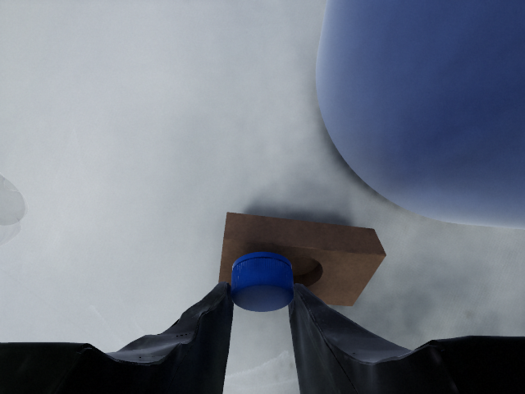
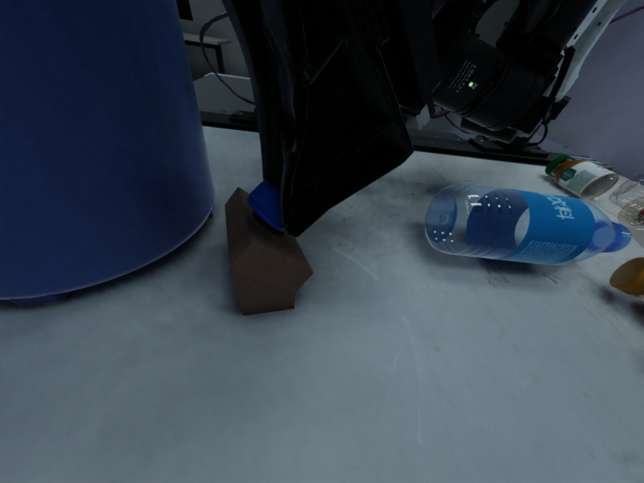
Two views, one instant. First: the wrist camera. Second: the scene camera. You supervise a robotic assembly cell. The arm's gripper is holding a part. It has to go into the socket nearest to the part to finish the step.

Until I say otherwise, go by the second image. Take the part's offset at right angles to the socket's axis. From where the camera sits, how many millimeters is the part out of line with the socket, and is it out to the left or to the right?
5.7 mm, to the left
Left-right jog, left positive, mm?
-5.7 mm
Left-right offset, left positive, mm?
5.7 mm
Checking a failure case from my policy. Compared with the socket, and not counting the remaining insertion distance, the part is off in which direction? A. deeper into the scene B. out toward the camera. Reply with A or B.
B
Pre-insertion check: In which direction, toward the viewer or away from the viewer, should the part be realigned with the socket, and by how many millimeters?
Away from the viewer, 27.9 mm
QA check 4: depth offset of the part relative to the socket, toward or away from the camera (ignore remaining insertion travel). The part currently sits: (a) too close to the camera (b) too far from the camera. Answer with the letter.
a
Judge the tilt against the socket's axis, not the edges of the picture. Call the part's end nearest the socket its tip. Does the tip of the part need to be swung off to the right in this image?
Yes.
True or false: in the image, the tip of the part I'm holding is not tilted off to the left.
False
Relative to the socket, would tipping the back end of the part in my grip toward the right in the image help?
No
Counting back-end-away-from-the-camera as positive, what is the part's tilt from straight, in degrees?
4 degrees
